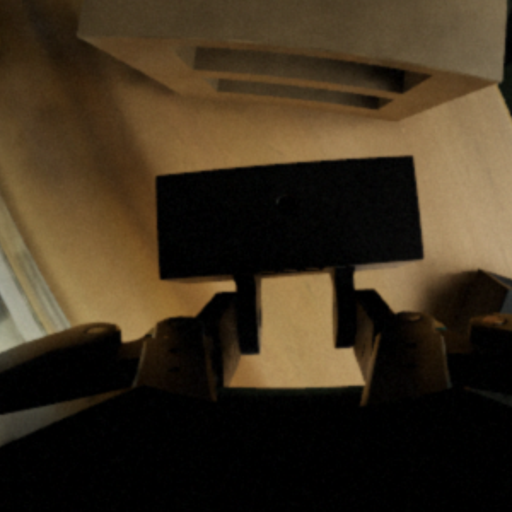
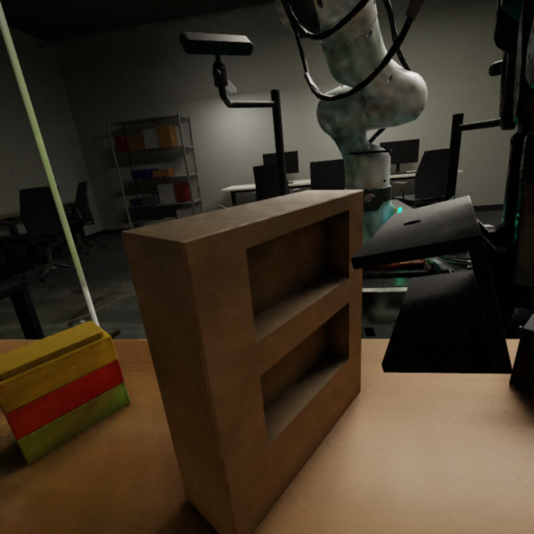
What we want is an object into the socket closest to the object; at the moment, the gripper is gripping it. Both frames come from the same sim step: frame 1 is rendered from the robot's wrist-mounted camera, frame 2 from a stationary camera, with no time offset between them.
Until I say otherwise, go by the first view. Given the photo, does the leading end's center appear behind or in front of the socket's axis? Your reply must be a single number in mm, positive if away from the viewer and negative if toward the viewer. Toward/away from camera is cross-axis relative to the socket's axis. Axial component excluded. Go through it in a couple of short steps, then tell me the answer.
The first view: leading end at (284, 178), socket at (298, 68)
The second view: leading end at (389, 274), socket at (309, 266)
Let g be the gap along the axis, d the offset away from the first view's camera, and s the offset to the right in the first view
s ≈ -0.1 mm
In the first view it looks 35.7 mm out along the axis: 0.98 g + 0.2 d = 35.7
In the second view it looks -2.5 mm across the axis (down is positive): 0.93 d - 0.37 s = -2.5
Solving: g = 37.0 mm, d = -2.7 mm
=> -2.7
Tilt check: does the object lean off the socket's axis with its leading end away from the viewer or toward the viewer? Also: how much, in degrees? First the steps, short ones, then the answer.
If it were straight, the object would be seen about 92° from end-on
It's seen about 75° from end-on
Its back end leans 92 - 75 = 17° toward the viewer, so its leading end points away from the viewer
=> 17° away
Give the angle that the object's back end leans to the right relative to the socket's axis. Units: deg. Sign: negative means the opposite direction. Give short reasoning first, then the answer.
Leading end at (284, 178)
50 mm back along its center line: (296, 335)
If it were straight, that would be at (268, 325)
The difference has a component of 28.1 px to the right
At about 3.05 px/mm, that's 28.1 / 3.05 = 9.2 mm
Its back end leans asin(9.2 / 50) = 11° that way, so its leading end points to the left
=> 11
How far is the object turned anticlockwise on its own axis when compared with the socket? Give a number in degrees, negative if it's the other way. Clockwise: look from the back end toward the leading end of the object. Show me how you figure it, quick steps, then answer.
Across its leading end, its midline runs from (169, 189) to (399, 171)
Matched to the socket, that would run from (169, 189) to (399, 171)
So it's rolled about 0°
=> 0
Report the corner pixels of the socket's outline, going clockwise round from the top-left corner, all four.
(164, 44), (433, 75), (402, 94), (193, 69)
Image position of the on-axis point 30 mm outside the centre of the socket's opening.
(287, 157)
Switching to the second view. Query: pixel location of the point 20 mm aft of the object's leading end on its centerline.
(448, 264)
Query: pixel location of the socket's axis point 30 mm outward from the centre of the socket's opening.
(372, 277)
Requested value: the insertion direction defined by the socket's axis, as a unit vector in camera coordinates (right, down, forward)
[-0.75, -0.15, 0.64]
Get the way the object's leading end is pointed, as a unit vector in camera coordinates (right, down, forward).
[-0.81, 0.18, 0.56]
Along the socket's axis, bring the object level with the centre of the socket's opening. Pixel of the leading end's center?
(309, 260)
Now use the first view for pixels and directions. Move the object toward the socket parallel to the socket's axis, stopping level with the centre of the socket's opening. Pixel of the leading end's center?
(298, 66)
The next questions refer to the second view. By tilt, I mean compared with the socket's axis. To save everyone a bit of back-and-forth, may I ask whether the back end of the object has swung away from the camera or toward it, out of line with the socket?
Away
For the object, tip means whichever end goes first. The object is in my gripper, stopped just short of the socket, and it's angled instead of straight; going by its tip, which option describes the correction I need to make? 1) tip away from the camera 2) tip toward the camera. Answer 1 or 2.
1
